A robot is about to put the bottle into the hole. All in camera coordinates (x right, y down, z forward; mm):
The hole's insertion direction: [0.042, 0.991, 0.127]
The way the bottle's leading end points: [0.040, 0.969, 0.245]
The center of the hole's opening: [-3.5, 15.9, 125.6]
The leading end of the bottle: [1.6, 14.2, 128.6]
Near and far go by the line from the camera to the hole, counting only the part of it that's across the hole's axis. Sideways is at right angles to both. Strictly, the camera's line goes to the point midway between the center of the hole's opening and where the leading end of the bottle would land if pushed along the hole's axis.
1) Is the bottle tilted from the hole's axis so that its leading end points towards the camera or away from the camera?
away
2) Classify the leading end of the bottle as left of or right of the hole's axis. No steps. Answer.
right
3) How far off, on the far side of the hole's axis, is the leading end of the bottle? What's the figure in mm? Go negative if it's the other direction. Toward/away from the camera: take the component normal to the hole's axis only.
+3
